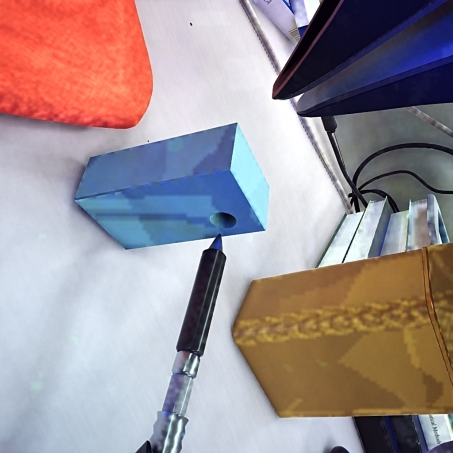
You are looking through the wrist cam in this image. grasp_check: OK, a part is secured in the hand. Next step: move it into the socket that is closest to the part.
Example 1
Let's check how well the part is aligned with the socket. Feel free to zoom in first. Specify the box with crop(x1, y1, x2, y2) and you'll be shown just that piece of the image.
crop(170, 180, 300, 310)
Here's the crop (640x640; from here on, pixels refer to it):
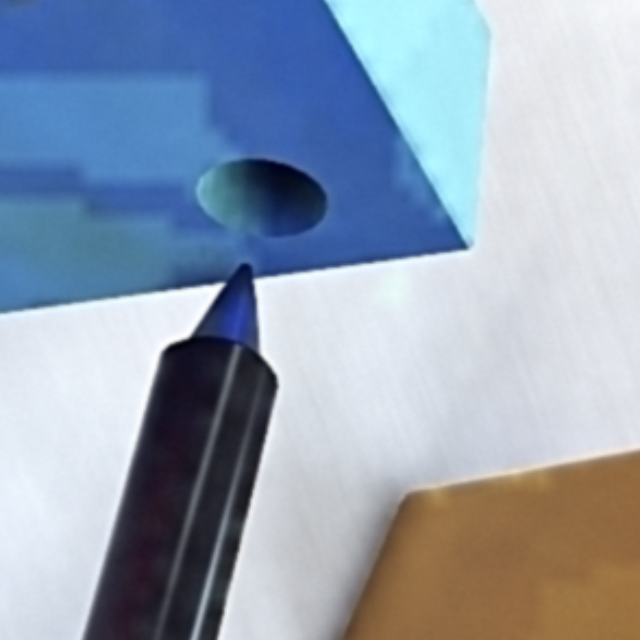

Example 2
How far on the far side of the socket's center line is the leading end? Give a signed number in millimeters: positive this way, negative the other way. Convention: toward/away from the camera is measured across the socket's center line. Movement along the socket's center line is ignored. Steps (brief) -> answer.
Leading end at (245, 266), socket at (262, 198)
Gap along the axis ≈ 0.8 mm
Pushed straight in, it lands at (247, 259)
Its miss has a component of 61.6 px further from the camera
Scale that way ≈ 6.89 px/mm
Offset = 61.6 / 6.89 = 8.9 mm
So: 8.9

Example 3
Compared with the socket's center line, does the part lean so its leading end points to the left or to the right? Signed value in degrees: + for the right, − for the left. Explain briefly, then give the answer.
Leading end at (245, 266)
30 mm back along its center line: (163, 583)
If it were straight, that would be at (196, 591)
The difference has a component of 33.9 px to the left
At about 13.14 px/mm, that's 33.9 / 13.14 = 2.6 mm
Its rear end leans asin(2.6 / 30) = 5° that way, so its leading end points to the right
So: 5
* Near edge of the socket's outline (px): (268, 159)
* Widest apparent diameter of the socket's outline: 131 px
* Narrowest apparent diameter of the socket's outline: 76 px
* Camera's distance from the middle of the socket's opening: 18.1 cm
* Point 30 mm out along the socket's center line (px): (212, 530)
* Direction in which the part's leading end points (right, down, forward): [0.20, -0.80, 0.57]
